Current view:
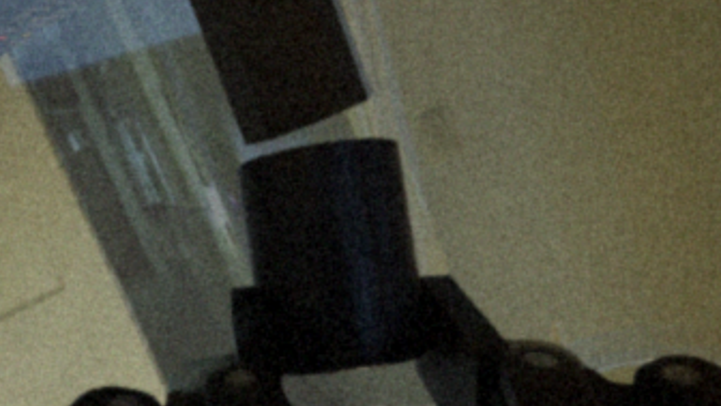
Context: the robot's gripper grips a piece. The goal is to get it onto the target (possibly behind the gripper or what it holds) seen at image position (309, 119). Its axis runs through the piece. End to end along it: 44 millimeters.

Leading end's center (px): (315, 157)
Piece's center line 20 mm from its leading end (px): (330, 250)
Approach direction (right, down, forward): [-0.38, -0.91, -0.15]
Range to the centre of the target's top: 17.2 cm
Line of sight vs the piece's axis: 81.0°
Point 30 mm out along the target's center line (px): (358, 249)
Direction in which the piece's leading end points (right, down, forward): [-0.14, -0.99, 0.08]
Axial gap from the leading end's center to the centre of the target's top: 0.80 cm
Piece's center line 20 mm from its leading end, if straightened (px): (348, 243)
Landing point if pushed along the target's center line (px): (302, 122)
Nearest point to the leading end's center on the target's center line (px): (323, 154)
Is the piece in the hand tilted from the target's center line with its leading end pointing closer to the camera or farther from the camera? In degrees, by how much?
16.2° farther
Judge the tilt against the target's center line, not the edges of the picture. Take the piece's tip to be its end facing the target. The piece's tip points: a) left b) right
b
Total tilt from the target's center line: 19.9°
